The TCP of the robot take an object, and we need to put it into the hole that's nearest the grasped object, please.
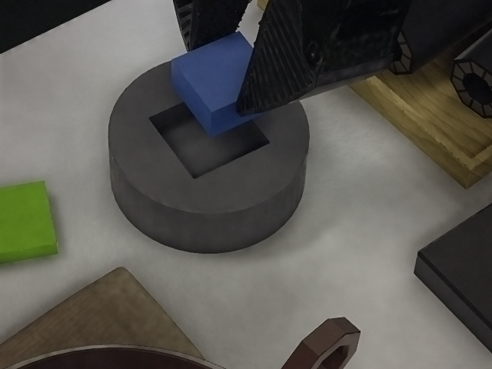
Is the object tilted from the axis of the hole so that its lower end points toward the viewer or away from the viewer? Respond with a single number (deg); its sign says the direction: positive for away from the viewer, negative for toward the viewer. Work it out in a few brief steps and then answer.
If it were straight, the object would be seen about 39° from end-on
It's seen about 41° from end-on
Its top leans 41 - 39 = 2° away from the viewer, so its lower end points toward the viewer
Final answer: -2
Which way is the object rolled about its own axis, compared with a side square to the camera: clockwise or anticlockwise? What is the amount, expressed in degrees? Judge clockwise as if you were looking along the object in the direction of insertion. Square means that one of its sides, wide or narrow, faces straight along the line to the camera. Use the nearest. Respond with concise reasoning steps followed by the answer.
Across its lower end, its midline runs from x=190, y=111 to x=258, y=81
Square to the camera, that would run from x=185, y=95 to x=264, y=97
So it's rolled about 32° anticlockwise
Final answer: Anticlockwise, 32°
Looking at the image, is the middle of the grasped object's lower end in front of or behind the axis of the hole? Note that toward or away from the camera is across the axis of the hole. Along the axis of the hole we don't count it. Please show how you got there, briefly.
Lower end at x=224, y=96, hole at x=209, y=130
Gap along the axis ≈ 3.2 mm
Pushed straight in, it lands at x=224, y=103
Its miss has a component of 27.8 px away from the viewer
Scale that way ≈ 2.56 px/mm
Offset = 27.8 / 2.56 = 10.9 mm
Final answer: Behind
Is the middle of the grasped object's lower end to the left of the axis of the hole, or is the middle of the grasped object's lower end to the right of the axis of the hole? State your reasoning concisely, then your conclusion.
Lower end at x=224, y=96, hole at x=209, y=130
Gap along the axis ≈ 3.2 mm
Pushed straight in, it lands at x=224, y=103
Its miss has a component of 14.5 px to the right
Scale that way ≈ 3.29 px/mm
Offset = 14.5 / 3.29 = 4.4 mm
Final answer: Right
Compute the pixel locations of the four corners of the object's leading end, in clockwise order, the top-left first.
x=171, y=85, x=238, y=56, x=279, y=107, x=210, y=138
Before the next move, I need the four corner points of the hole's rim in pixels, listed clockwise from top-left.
x=148, y=117, x=223, y=83, x=270, y=142, x=193, y=179
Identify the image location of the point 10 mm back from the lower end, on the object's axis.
x=225, y=74
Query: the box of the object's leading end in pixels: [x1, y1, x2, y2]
[171, 56, 279, 138]
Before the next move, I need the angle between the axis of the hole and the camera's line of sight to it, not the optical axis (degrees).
38°
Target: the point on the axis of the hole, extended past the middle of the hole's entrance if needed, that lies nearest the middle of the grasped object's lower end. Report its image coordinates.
x=209, y=123
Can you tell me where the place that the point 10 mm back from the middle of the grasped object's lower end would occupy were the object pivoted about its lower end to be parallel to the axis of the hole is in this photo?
x=225, y=75
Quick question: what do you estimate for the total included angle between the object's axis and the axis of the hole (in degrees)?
1°
